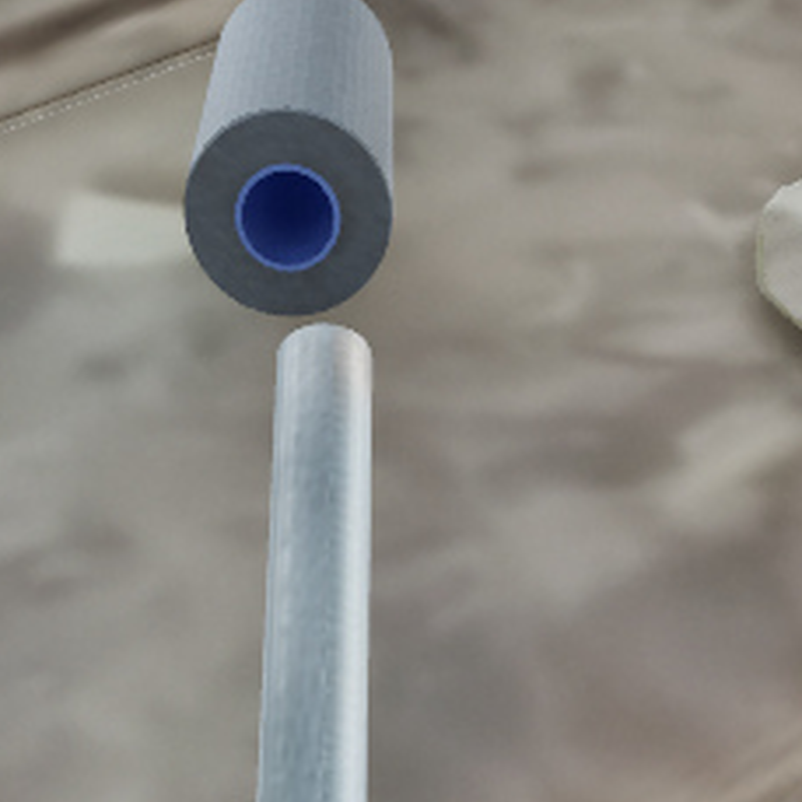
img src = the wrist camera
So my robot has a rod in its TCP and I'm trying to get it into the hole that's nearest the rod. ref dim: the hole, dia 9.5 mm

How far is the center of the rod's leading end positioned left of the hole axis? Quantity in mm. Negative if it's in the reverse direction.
-4.6
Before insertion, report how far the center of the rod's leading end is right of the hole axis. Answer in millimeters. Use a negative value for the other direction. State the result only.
4.6
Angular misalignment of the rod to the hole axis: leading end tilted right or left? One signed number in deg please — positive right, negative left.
-2
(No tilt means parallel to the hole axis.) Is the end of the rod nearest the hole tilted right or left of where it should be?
left
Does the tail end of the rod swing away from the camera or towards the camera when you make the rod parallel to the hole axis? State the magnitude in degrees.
19° towards
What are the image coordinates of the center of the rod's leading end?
(324, 352)
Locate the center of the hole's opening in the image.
(287, 218)
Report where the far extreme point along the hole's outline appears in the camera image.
(284, 264)
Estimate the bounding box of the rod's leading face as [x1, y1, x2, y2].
[277, 316, 372, 386]
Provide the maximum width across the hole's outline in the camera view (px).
96
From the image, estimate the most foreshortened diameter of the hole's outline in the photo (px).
91
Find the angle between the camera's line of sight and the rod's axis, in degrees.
46
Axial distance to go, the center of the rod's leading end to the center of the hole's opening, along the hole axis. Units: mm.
27.9 mm
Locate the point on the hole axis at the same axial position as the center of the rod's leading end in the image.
(272, 350)
